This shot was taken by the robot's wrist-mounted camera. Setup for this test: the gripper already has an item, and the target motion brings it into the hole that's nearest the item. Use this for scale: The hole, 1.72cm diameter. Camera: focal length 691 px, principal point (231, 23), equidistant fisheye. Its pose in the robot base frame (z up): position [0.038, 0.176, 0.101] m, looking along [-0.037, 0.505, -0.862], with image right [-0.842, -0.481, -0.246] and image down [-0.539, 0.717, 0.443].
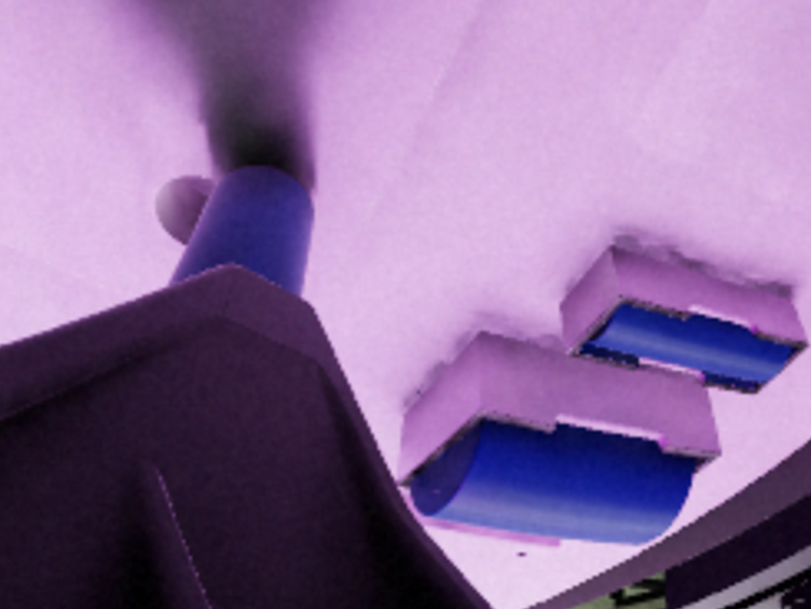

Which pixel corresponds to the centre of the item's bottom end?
(261, 212)
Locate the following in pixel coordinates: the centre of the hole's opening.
(203, 217)
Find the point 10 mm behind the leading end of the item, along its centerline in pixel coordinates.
(251, 245)
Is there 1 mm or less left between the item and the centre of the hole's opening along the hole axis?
no
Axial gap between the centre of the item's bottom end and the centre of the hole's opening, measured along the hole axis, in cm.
0.59 cm
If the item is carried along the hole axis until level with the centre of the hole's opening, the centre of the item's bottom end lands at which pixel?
(269, 187)
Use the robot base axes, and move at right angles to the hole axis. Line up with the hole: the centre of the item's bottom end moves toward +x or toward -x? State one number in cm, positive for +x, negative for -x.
0.50
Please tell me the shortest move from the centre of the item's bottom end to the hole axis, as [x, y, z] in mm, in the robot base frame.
[5.0, 13.2, 0.0]
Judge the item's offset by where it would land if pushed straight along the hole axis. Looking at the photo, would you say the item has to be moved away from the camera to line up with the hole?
Yes
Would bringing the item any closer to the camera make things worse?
Yes
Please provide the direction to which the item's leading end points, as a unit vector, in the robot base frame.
[-0.07, 0.25, -0.97]
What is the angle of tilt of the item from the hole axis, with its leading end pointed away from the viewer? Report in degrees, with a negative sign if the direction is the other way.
15
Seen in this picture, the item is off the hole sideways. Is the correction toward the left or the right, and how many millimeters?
Toward the left, 8.3 mm
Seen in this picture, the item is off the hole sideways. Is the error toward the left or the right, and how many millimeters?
Toward the right, 8.3 mm
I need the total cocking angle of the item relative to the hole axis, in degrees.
15 degrees
